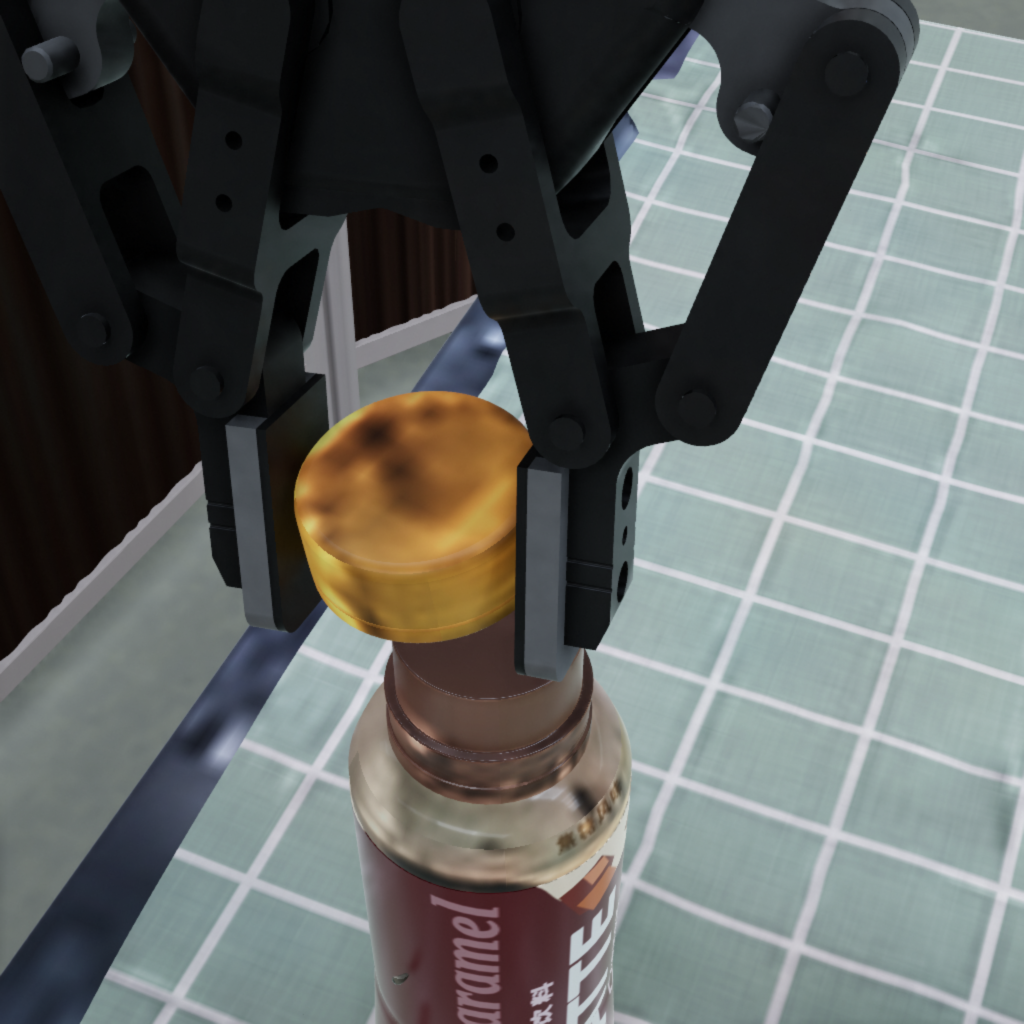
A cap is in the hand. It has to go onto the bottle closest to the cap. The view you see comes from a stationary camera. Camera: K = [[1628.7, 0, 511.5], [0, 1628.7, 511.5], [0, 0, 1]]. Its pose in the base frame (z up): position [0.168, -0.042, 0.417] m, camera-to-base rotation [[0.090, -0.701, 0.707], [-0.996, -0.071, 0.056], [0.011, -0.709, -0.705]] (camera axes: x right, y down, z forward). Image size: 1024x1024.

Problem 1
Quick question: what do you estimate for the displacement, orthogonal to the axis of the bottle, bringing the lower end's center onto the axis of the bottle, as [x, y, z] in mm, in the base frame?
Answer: [9.9, -8.0, 0.0]
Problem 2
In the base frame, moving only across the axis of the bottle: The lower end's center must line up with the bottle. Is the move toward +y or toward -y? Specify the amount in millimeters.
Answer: -y, 8 mm
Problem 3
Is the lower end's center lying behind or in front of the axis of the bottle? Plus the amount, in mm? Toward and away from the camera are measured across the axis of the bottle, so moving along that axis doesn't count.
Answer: in front, 9 mm
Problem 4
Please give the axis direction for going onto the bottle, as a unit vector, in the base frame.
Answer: [0.00, 0.00, -1.00]
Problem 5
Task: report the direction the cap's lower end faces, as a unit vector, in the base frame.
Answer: [0.08, -0.12, -0.99]
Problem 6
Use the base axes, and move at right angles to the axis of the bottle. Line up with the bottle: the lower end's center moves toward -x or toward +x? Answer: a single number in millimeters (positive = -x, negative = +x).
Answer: -10
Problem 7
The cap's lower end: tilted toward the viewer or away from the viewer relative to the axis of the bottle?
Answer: away
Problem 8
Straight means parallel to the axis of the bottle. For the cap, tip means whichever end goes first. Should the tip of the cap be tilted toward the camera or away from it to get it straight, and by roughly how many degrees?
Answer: Toward the camera, 4°
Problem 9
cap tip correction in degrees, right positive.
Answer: -7
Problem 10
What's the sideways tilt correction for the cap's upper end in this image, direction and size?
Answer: Right, 7°
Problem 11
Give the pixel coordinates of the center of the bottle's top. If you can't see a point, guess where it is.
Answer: (488, 623)
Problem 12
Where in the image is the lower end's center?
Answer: (432, 544)
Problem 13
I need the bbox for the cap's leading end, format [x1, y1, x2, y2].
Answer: [311, 454, 555, 643]
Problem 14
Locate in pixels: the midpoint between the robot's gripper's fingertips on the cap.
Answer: (420, 596)
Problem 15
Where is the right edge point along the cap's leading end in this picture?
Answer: (555, 532)
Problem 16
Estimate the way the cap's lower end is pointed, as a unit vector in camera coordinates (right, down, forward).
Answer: [0.11, 0.65, 0.75]
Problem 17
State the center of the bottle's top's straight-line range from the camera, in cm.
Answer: 29.0 cm
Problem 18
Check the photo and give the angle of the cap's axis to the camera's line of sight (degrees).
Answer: 41°
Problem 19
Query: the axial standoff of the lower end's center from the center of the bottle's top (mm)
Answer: 30 mm
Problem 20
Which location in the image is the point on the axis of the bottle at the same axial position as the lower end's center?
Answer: (488, 504)
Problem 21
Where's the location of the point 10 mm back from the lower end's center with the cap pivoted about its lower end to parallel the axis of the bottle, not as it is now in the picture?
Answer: (431, 499)
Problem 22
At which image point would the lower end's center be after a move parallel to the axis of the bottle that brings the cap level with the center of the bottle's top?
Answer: (436, 662)
